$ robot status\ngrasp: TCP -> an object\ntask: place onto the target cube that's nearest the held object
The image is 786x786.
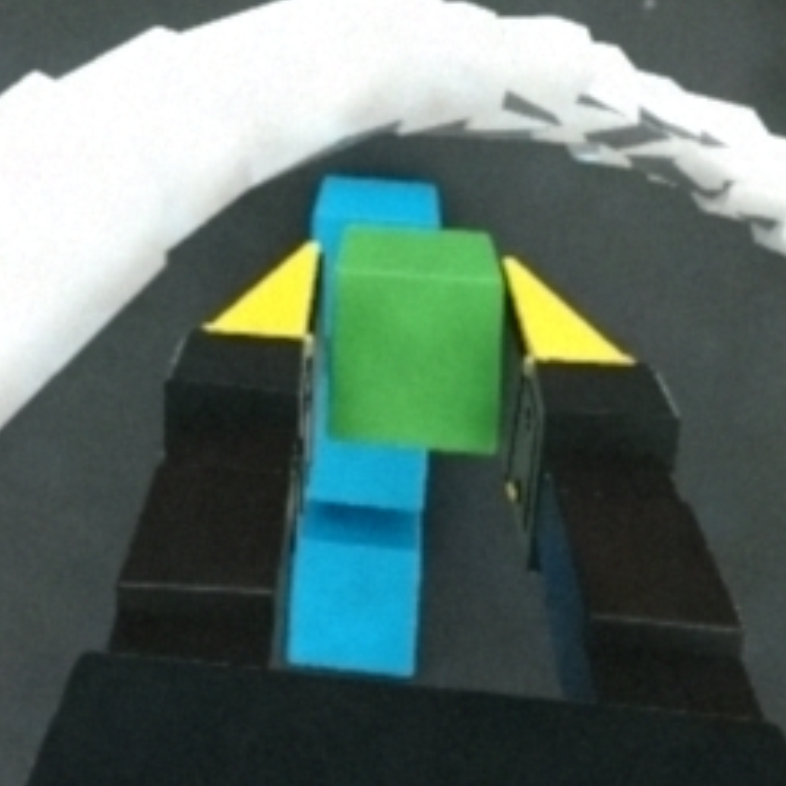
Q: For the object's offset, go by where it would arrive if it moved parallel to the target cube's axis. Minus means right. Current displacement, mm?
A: -9.2 mm
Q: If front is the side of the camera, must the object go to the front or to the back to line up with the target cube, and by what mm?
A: To the back, 6.8 mm.
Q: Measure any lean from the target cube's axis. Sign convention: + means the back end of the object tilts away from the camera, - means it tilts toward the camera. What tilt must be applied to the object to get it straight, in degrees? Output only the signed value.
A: +4
